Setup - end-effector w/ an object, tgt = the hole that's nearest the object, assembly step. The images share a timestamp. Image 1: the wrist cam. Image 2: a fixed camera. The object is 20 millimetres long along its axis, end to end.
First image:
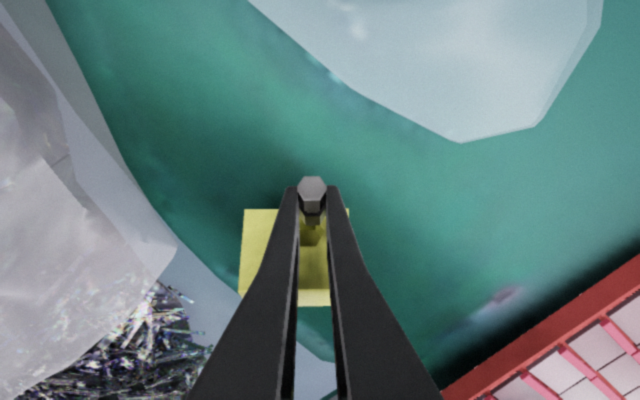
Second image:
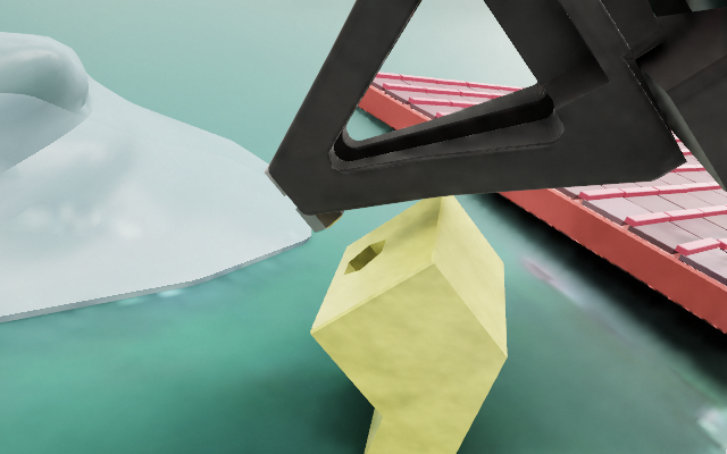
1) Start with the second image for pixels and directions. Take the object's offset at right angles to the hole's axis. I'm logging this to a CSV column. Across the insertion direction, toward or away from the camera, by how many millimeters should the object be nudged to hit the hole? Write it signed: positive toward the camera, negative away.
2.7
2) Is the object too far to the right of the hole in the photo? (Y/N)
N
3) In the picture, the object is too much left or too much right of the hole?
Too much left
